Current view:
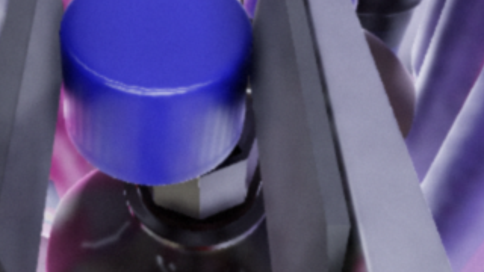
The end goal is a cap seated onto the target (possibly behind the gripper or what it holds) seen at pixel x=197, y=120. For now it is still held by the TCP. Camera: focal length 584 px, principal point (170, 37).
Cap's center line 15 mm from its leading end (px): (156, 41)

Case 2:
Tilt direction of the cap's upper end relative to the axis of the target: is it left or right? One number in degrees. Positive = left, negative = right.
-5

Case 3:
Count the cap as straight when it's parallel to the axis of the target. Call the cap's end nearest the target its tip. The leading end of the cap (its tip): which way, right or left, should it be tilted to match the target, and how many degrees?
Right, 5°
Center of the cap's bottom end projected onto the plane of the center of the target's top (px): (158, 146)
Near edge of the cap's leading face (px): (156, 186)
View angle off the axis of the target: 37°
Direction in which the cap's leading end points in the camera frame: [-0.04, 0.73, 0.68]

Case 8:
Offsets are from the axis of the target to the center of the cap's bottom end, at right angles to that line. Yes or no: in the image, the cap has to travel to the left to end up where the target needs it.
No
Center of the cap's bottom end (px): (154, 109)
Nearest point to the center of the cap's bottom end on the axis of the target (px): (196, 82)

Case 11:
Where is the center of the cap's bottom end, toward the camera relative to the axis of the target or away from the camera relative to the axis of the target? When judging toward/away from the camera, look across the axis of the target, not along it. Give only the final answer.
Toward

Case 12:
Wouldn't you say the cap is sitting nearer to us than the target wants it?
Yes

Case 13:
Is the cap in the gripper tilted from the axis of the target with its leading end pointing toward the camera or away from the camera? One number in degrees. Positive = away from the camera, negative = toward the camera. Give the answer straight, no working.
-1

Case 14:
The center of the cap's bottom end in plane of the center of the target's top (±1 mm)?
No
